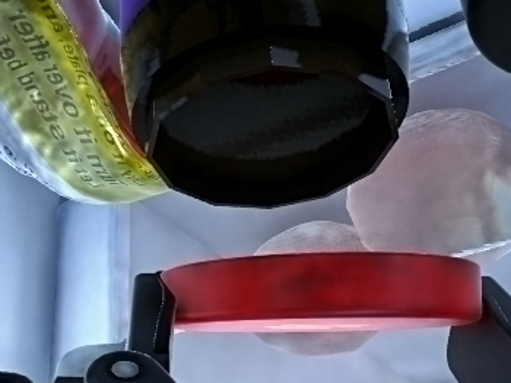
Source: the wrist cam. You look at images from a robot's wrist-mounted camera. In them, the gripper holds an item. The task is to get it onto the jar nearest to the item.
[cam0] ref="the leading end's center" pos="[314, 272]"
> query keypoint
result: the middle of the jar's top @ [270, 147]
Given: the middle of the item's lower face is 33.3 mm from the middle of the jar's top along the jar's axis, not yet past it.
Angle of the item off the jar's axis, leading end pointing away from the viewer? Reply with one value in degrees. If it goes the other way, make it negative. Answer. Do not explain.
-18
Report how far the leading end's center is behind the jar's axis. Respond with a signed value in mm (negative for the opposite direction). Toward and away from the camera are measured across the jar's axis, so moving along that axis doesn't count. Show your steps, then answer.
Leading end at [314, 272], jar at [270, 147]
Gap along the axis ≈ 33.3 mm
Pushed straight on, it lands at [298, 137]
Its miss has a component of 6.1 px toward the viewer
Scale that way ≈ 2.46 px/mm
Offset = 6.1 / 2.46 = 2.5 mm
Answer: -2.5
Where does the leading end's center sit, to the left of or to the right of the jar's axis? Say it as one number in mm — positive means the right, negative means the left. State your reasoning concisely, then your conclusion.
Leading end at [314, 272], jar at [270, 147]
Gap along the axis ≈ 33.3 mm
Pushed straight on, it lands at [298, 137]
Its miss has a component of 28.7 px to the right
Scale that way ≈ 4.46 px/mm
Offset = 28.7 / 4.46 = 6.4 mm
Answer: 6.4
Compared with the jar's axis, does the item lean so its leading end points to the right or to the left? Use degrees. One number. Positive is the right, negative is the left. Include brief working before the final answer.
Leading end at [314, 272]
10 mm back along its center line: [316, 321]
If it were straight, that would be at [319, 318]
The difference has a component of 3.8 px to the left
At about 5.01 px/mm, that's 3.8 / 5.01 = 0.8 mm
Its back end leans asin(0.8 / 10) = 5° that way, so its leading end points to the right
Answer: 5
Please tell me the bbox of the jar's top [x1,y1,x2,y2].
[148, 67, 397, 207]
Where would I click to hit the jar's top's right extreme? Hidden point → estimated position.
[400, 131]
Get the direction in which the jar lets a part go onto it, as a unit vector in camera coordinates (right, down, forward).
[-0.03, -0.90, 0.44]
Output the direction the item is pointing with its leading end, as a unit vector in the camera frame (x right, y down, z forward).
[-0.01, -0.99, 0.13]
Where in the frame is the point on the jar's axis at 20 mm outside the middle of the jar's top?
[278, 224]
